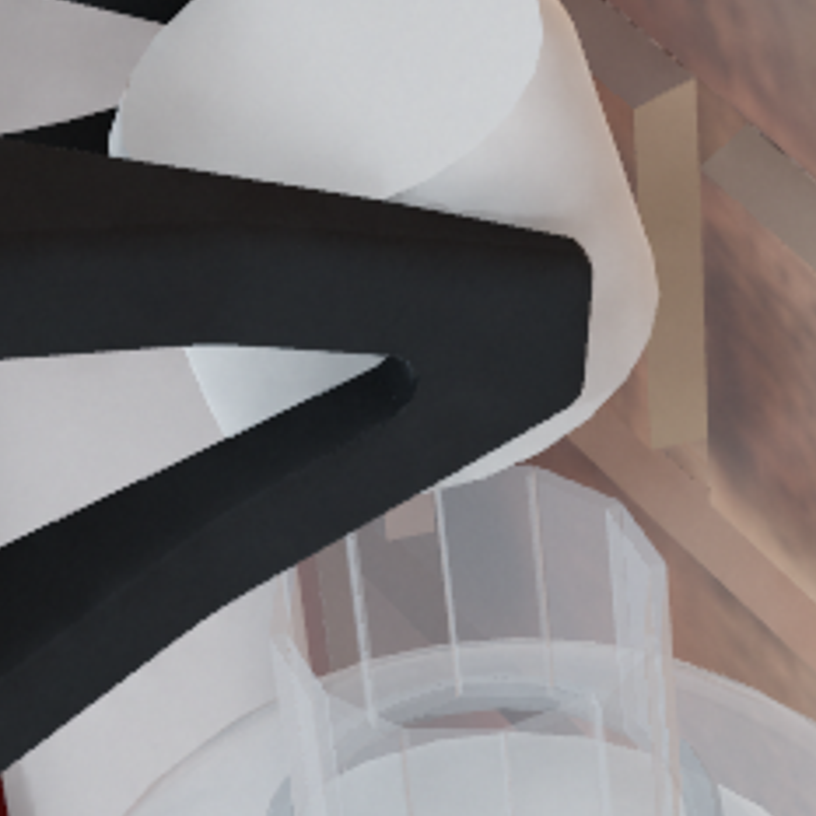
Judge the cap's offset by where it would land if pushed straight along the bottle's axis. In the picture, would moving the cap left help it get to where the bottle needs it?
No
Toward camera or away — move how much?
16.0 mm toward the camera.
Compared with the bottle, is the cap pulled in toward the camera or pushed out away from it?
Pushed out
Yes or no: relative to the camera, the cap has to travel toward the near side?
Yes
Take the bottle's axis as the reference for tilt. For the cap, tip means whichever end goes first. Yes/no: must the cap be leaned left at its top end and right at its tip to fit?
no
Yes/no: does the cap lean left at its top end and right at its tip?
yes
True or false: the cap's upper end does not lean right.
true
